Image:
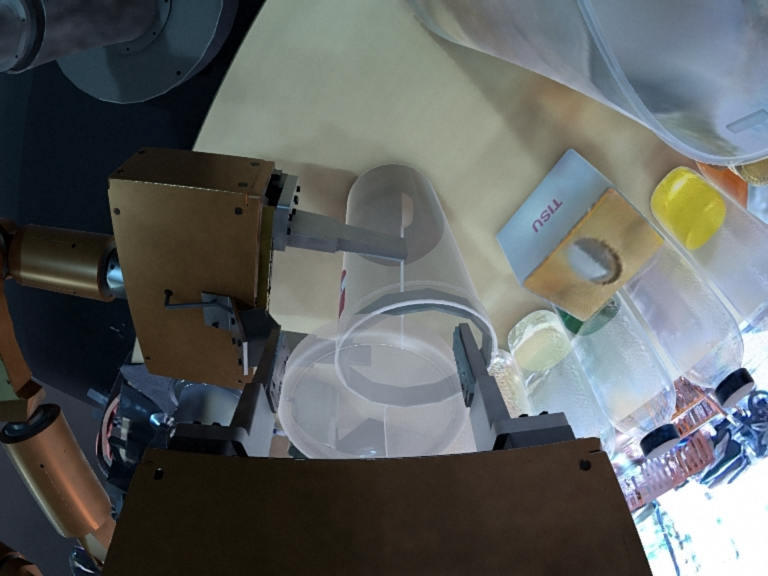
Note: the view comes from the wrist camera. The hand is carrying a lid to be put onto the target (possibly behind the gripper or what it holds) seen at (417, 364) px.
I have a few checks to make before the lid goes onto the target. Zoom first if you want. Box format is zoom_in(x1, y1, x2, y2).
zoom_in(140, 186, 530, 576)
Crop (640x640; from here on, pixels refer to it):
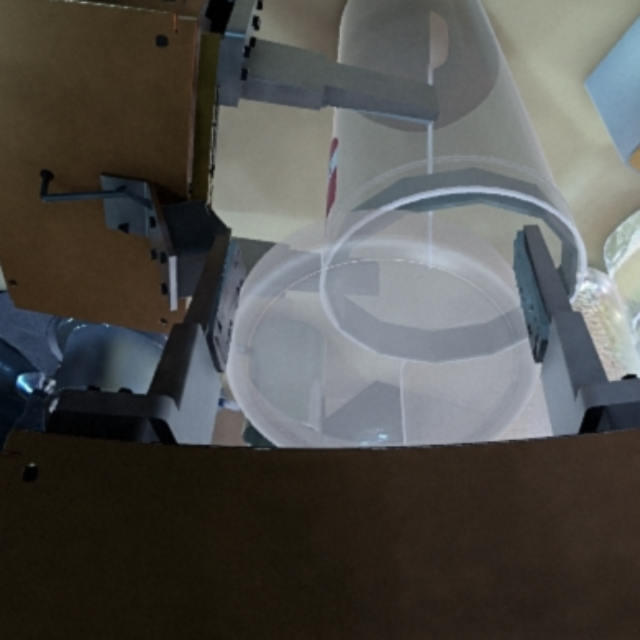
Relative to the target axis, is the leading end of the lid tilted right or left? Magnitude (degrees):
0°
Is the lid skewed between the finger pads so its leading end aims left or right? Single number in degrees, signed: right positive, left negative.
-1
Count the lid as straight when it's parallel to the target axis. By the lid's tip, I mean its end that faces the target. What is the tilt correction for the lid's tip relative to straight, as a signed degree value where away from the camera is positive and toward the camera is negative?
-17°
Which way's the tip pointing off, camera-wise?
Away from the camera.
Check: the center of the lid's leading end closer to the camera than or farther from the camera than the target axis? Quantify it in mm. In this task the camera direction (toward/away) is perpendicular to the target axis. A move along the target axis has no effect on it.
closer, 4.1 mm
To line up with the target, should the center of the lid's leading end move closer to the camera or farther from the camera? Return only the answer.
farther
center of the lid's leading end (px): (382, 342)
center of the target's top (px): (455, 293)
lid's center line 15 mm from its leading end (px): (382, 372)
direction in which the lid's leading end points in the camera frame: [-0.03, -0.39, 0.92]
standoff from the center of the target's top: 20.8 mm
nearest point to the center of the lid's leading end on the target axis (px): (462, 341)
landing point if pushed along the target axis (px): (379, 293)
